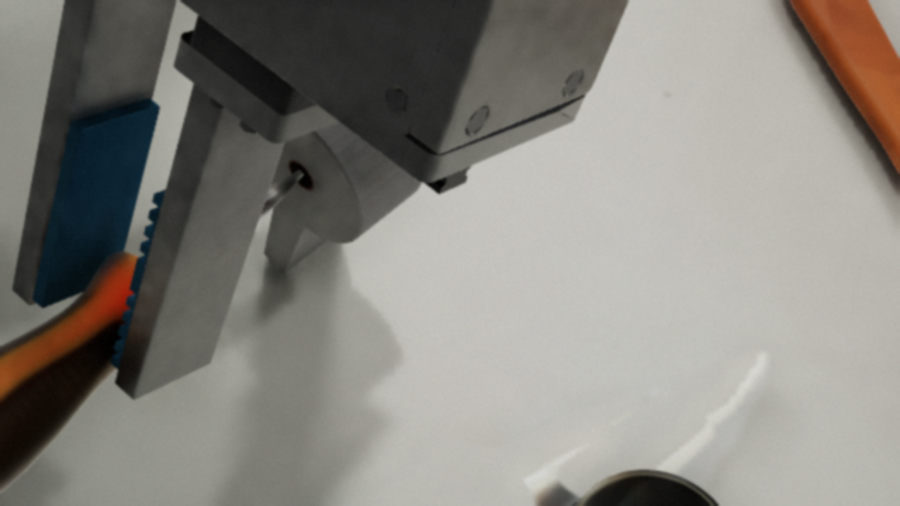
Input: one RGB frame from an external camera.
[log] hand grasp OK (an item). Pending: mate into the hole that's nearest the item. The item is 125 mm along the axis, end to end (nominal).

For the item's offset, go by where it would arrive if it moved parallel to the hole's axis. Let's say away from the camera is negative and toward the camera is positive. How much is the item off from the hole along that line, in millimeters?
+2 mm
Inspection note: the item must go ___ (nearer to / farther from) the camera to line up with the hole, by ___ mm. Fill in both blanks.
Farther from, 2 mm
